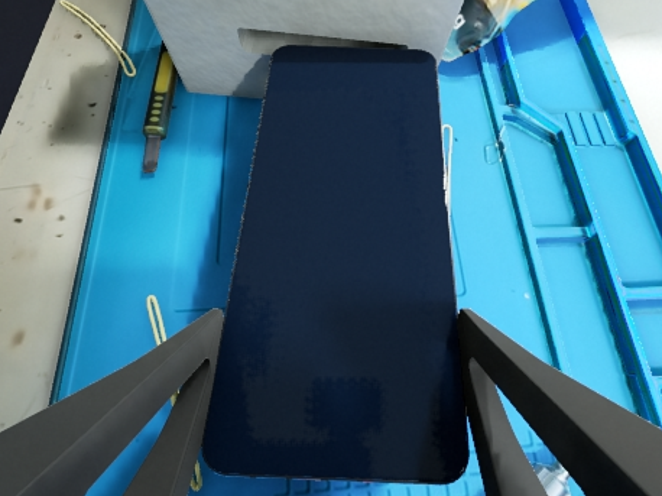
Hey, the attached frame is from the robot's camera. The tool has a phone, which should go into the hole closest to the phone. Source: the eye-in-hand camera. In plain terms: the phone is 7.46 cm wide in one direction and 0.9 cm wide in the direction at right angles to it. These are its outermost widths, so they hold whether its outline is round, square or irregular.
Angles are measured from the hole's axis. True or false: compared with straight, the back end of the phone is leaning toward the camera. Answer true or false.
true
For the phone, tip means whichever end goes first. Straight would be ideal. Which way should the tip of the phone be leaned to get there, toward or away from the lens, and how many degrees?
Toward the lens, 3°
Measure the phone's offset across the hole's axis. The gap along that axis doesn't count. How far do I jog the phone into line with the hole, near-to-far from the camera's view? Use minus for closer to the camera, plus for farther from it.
+3 mm
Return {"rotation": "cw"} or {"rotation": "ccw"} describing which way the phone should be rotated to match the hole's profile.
{"rotation": "cw"}
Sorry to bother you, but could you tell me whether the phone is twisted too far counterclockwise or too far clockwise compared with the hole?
Counterclockwise
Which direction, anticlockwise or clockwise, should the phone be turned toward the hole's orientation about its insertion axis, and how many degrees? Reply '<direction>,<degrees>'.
clockwise,4
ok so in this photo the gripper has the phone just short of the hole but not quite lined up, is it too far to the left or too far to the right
too far to the right
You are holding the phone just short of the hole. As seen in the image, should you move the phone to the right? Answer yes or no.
No
